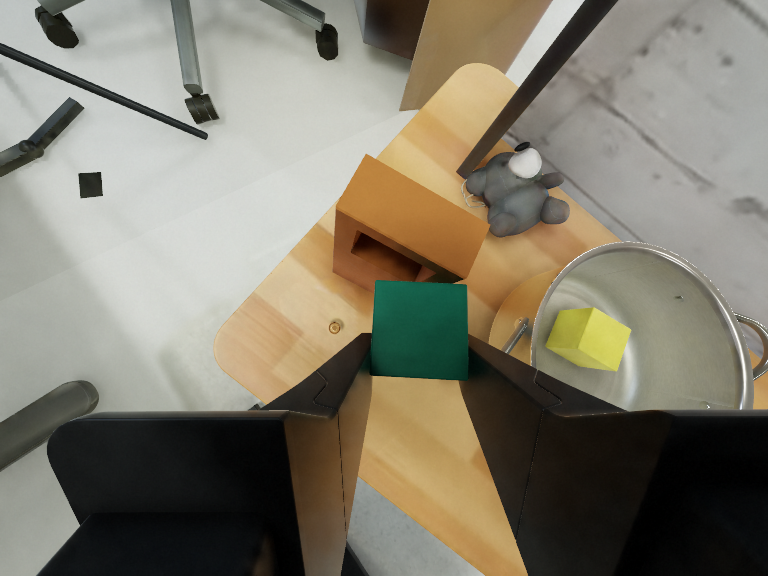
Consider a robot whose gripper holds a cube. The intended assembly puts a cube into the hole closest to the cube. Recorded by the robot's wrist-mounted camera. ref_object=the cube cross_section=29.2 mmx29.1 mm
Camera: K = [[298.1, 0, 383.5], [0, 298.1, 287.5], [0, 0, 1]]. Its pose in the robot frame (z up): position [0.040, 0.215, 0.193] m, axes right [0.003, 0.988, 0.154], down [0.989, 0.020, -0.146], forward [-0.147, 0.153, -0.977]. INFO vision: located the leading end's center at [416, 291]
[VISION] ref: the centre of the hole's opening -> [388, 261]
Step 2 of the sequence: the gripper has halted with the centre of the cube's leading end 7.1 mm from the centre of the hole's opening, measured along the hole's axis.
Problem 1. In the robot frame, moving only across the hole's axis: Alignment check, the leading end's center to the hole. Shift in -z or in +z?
-z

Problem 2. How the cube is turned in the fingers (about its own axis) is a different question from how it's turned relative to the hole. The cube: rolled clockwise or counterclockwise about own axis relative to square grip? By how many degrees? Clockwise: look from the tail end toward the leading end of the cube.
0°

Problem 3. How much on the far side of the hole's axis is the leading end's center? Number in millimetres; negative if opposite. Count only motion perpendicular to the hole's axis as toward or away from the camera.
-5

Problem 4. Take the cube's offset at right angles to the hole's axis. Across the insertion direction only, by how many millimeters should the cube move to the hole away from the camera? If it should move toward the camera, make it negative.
+5 mm

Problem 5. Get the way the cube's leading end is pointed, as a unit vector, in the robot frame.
[-0.99, 0.07, -0.08]

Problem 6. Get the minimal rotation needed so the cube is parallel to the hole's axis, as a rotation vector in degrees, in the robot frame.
[2, 4, -23]

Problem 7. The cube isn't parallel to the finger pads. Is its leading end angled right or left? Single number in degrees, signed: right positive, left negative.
+3

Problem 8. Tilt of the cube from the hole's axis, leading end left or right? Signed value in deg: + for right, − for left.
-23

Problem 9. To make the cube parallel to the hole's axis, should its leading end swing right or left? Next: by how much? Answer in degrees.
23° right

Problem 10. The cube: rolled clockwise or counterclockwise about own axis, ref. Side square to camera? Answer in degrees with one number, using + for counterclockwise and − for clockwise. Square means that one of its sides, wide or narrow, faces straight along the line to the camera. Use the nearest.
-5

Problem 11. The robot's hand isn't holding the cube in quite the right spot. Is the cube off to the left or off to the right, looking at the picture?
It's off to the right.

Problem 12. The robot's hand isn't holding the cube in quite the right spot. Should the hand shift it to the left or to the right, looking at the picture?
It should shift it to the left.

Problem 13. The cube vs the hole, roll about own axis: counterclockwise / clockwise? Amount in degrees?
12° counterclockwise

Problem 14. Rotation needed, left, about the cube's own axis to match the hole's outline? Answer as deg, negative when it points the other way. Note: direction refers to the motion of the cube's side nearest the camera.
-12

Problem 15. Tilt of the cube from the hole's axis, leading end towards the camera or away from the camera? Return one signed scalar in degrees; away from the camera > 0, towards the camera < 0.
+2
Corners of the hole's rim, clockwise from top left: [356, 229], [437, 273], [412, 285], [350, 252]
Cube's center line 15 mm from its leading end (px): [415, 333]
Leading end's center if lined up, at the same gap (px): [380, 277]
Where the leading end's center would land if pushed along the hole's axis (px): [424, 274]
